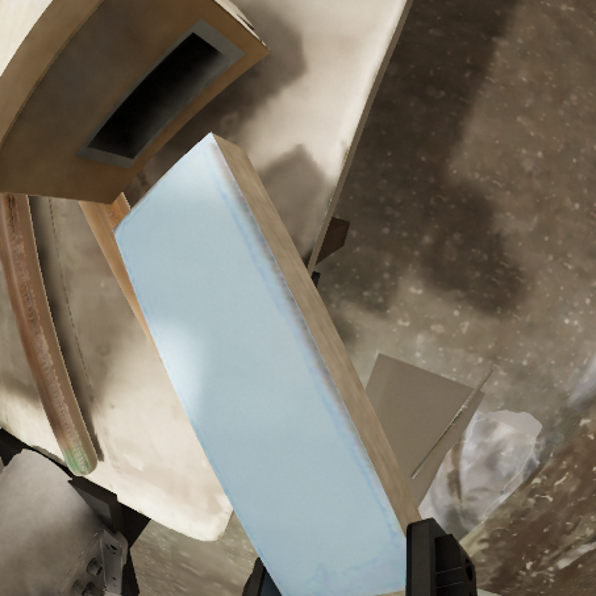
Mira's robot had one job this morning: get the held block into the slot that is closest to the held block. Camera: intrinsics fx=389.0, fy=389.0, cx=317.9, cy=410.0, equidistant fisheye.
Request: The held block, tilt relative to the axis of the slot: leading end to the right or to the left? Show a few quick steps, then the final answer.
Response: Leading end at (175, 188)
50 mm back along its center line: (230, 312)
If it were straight, that would be at (237, 308)
The difference has a component of 8.3 px to the left
At about 3.3 px/mm, that's 8.3 / 3.3 = 2.5 mm
Its tail end leans asin(2.5 / 50) = 3° that way, so its leading end points to the right
Answer: right
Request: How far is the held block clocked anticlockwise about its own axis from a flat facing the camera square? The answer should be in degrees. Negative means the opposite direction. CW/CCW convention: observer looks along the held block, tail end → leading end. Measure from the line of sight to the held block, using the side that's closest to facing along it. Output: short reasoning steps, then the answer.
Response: Across its leading end, its midline runs from (132, 232) to (229, 141)
Square to the camera, that would run from (109, 221) to (243, 160)
So it's rolled about 33° anticlockwise
Answer: +33
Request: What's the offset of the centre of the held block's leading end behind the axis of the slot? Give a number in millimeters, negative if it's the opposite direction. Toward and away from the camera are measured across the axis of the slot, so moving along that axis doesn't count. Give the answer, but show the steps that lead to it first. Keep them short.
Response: Leading end at (175, 188), slot at (157, 100)
Gap along the axis ≈ 32.4 mm
Pushed straight in, it lands at (147, 132)
Its miss has a component of 22.8 px away from the viewer
Scale that way ≈ 1.79 px/mm
Offset = 22.8 / 1.79 = 12.7 mm
Answer: +12.7
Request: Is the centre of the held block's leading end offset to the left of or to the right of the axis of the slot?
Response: left
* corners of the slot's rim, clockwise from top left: (192, 32), (233, 62), (132, 159), (87, 146)
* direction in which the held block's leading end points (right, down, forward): [-0.43, -0.90, -0.06]
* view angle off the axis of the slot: 42°
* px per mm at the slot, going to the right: 2.9
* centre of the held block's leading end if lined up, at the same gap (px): (188, 156)
